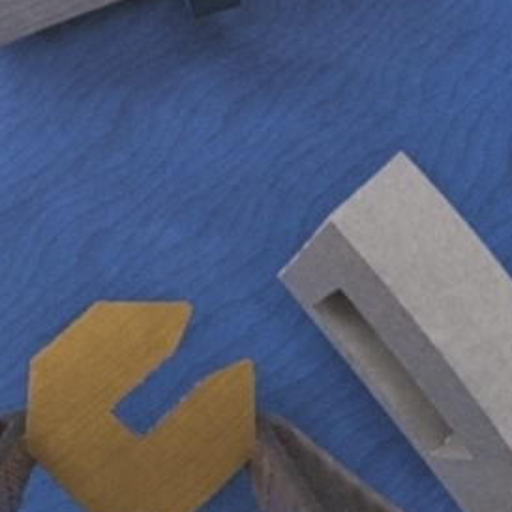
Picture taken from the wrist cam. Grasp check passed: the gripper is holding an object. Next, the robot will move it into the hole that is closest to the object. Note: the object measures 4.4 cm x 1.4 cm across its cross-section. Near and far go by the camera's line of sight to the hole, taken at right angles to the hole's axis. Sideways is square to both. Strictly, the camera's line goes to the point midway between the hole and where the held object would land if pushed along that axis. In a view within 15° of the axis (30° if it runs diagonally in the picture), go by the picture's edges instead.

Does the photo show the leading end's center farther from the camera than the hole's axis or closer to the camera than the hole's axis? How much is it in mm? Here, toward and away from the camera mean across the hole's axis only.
farther, 10 mm
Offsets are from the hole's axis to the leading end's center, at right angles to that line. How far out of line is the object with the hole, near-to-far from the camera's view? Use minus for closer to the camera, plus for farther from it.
+10 mm
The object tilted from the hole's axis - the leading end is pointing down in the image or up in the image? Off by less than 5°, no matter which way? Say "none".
up
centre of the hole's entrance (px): (393, 382)
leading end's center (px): (216, 336)
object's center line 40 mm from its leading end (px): (77, 466)
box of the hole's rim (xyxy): [312, 287, 474, 459]
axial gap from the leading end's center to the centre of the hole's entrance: 19 mm
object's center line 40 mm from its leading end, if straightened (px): (57, 441)
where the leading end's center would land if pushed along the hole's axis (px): (281, 286)
